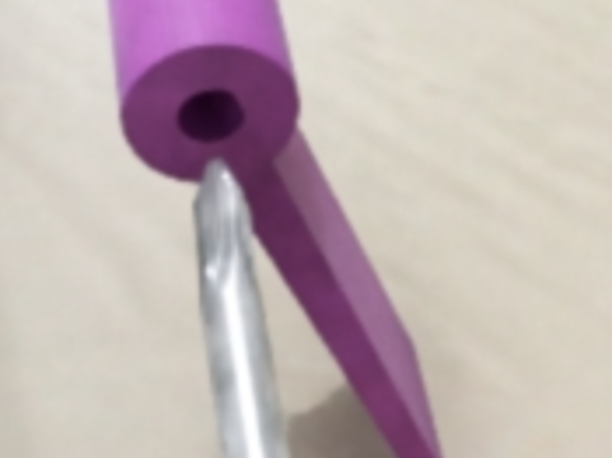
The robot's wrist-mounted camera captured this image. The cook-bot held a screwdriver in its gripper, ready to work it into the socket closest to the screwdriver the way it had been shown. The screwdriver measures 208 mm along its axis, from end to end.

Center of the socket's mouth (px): [211, 115]
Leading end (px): [215, 162]
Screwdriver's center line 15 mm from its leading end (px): [236, 296]
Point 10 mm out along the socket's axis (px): [222, 182]

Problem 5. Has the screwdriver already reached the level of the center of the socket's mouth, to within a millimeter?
No
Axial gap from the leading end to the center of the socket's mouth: 7.0 mm
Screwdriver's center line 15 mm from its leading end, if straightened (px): [233, 272]
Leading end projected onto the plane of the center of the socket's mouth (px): [207, 116]

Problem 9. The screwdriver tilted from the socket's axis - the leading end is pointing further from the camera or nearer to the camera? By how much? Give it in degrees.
12° nearer
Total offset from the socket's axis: 0.4 mm
